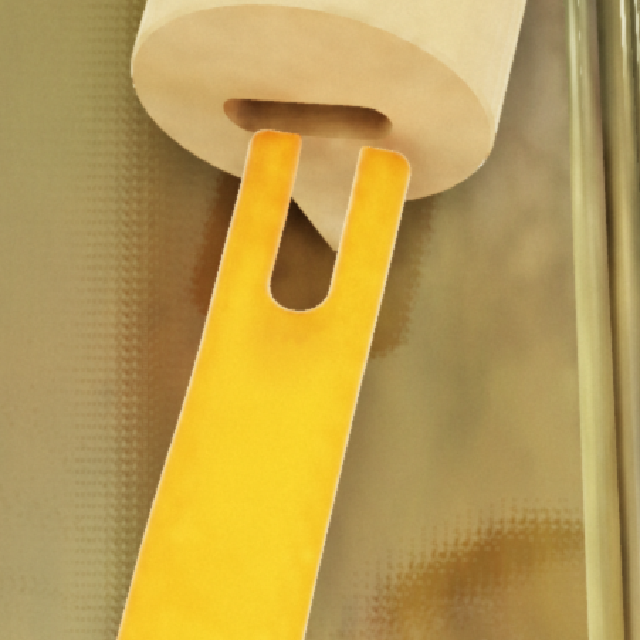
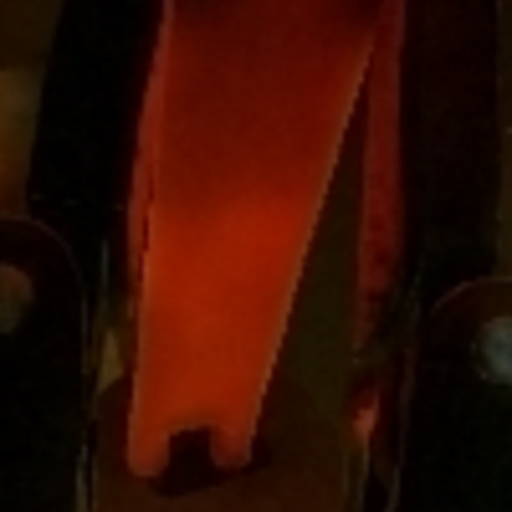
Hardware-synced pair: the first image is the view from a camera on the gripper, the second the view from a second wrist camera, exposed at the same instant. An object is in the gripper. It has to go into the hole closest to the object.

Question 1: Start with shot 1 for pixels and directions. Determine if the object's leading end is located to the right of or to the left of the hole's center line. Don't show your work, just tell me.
right

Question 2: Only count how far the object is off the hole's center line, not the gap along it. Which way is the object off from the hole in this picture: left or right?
right

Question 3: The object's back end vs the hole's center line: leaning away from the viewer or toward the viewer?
toward

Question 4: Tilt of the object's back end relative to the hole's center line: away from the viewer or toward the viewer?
toward

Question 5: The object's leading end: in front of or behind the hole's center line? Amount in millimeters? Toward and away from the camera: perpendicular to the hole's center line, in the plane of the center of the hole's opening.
0.1 mm behind

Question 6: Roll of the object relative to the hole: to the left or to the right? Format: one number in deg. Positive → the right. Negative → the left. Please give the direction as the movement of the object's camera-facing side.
13.6

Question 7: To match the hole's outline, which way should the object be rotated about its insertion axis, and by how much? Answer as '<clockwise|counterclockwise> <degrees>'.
counterclockwise 13.6

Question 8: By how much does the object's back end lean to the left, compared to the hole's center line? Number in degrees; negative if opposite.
-0.2

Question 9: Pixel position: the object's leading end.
(332, 146)

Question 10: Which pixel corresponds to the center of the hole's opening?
(306, 120)

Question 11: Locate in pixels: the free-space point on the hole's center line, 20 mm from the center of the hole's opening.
(269, 264)

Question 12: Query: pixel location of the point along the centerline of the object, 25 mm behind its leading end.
(290, 317)

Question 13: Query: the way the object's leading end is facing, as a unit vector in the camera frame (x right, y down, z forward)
[0.24, -0.93, 0.28]

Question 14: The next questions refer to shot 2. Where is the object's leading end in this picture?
(187, 457)

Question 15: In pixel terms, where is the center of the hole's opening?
(210, 464)

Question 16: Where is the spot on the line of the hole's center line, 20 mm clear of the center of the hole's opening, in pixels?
(217, 409)

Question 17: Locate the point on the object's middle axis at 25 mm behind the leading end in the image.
(195, 410)

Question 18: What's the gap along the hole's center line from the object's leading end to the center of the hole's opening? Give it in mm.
2.7 mm

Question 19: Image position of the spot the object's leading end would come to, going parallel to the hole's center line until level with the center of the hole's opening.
(186, 464)

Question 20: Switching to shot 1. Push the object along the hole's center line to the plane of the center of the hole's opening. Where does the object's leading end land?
(337, 127)

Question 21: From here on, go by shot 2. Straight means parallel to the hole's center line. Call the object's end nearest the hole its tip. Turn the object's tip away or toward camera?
toward

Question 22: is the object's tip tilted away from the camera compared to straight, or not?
yes

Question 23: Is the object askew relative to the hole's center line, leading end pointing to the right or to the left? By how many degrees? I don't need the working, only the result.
1.4° left
